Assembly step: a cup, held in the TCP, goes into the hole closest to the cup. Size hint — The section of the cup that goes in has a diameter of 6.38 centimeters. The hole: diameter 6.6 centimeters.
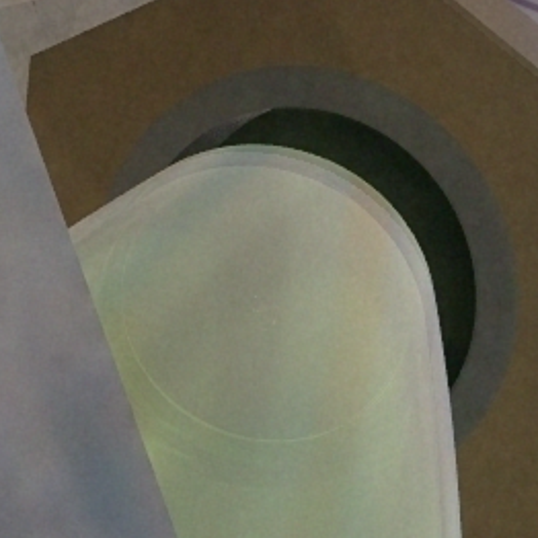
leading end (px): (265, 306)
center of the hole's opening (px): (296, 289)
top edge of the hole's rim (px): (296, 107)
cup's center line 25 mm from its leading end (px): (235, 369)
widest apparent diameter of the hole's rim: 364 px
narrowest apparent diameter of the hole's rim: 335 px
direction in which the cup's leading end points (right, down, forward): [0.17, -0.34, 0.92]
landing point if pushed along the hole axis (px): (296, 286)
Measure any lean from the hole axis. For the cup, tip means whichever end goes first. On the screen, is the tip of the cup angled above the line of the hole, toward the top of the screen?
Yes
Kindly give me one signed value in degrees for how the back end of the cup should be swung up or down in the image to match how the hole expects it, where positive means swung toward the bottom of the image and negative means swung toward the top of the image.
-10°
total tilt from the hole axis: 14°
